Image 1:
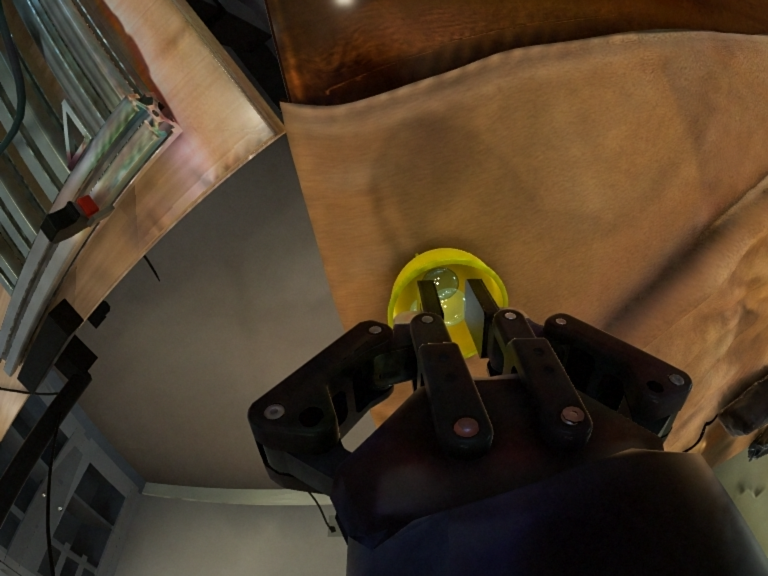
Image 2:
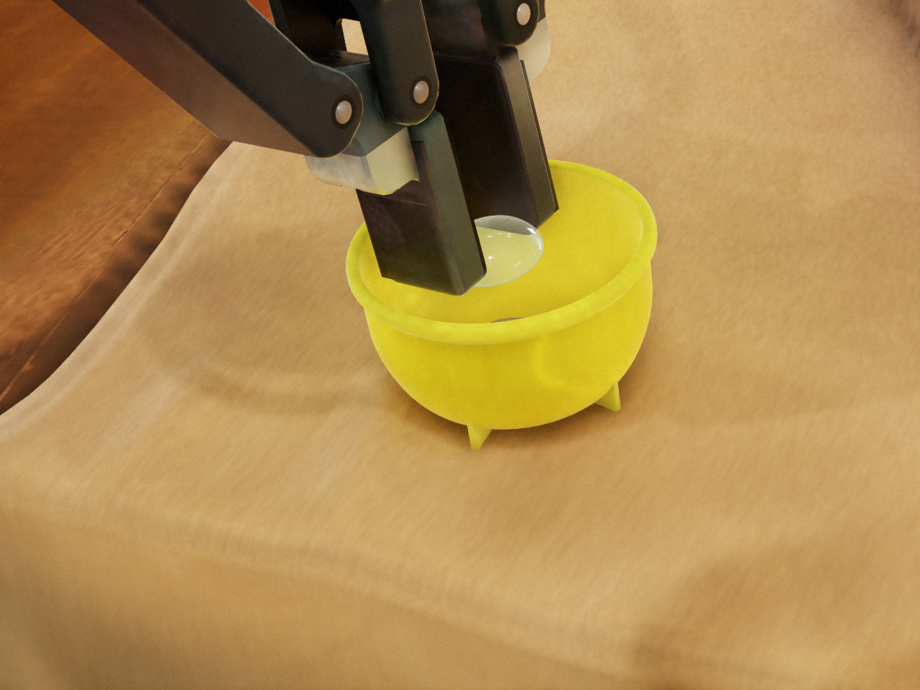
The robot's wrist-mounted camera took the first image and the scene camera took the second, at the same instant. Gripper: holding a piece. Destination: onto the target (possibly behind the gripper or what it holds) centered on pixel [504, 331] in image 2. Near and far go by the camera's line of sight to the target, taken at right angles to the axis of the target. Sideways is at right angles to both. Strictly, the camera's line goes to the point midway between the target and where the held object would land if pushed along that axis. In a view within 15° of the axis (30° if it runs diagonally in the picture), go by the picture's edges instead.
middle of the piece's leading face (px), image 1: (447, 304)
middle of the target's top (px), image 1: (441, 289)
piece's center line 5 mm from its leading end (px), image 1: (449, 309)
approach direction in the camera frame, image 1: [-0.02, -0.48, 0.88]
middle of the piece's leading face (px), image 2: (493, 264)
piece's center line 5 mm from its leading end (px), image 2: (488, 242)
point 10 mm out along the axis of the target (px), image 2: (498, 289)
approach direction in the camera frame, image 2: [0.15, 0.81, 0.57]
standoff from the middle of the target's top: 15.9 mm
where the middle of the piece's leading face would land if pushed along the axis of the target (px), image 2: (504, 331)
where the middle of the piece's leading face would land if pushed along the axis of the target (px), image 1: (442, 289)
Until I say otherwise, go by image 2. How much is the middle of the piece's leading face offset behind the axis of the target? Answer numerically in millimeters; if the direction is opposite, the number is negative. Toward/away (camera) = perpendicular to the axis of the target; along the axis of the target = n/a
+0.2
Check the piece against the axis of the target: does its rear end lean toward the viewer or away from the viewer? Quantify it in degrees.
away, 2°
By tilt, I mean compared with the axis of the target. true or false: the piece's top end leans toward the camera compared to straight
false
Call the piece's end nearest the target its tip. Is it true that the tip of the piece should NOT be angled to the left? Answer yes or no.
no
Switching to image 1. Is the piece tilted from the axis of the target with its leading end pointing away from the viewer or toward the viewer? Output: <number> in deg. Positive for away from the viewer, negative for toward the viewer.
+3
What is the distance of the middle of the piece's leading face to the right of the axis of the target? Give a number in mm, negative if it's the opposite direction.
+0.2
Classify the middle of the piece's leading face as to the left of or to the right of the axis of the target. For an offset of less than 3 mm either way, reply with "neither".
neither
